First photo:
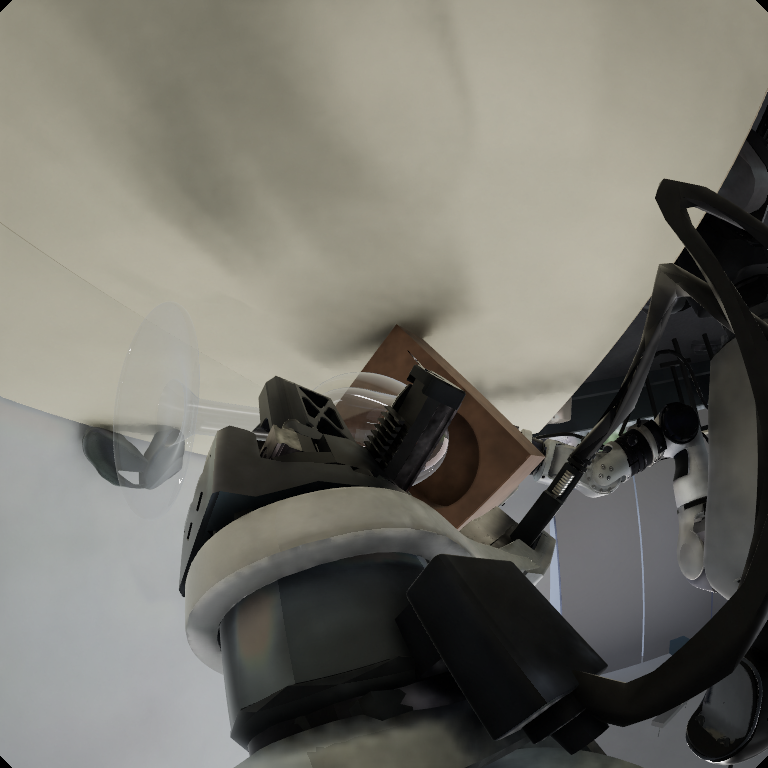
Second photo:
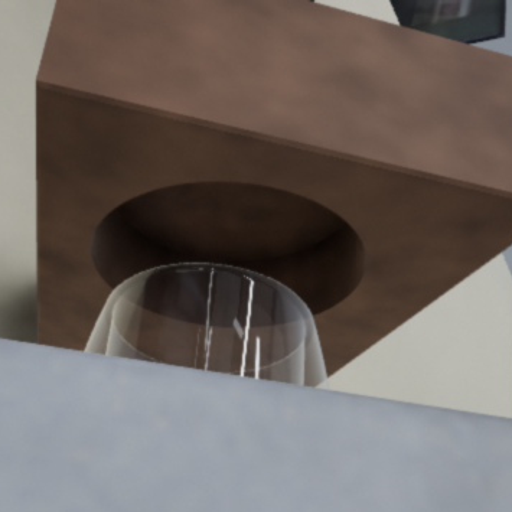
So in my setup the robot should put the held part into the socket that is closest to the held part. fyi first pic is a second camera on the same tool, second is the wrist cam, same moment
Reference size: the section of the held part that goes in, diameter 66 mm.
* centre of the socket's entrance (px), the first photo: [431, 457]
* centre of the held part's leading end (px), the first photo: [409, 439]
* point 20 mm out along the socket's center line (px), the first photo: [415, 455]
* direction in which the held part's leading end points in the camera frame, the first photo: [0.53, 0.17, 0.83]
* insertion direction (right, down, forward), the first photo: [0.61, 0.21, 0.76]
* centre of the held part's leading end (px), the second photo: [207, 325]
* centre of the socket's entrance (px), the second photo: [224, 269]
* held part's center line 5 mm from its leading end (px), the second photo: [206, 341]
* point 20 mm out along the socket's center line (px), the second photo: [219, 340]
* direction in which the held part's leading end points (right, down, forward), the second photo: [0.12, -0.86, 0.49]
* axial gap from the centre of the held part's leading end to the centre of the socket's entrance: 8 mm
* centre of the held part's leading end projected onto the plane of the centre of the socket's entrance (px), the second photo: [210, 299]
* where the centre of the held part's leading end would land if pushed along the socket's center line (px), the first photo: [415, 440]

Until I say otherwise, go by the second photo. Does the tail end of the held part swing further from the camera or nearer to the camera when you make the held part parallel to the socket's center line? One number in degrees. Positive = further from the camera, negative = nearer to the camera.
6

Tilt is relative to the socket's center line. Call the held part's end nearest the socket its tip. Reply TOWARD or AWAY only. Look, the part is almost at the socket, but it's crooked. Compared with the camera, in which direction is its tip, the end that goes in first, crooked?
AWAY

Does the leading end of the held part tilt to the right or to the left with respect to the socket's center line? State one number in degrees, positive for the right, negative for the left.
1

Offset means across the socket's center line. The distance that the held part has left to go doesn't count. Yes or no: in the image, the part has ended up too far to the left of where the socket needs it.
Yes

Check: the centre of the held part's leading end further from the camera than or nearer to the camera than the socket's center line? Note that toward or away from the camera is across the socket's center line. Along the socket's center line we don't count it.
further

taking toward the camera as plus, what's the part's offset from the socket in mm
-17 mm
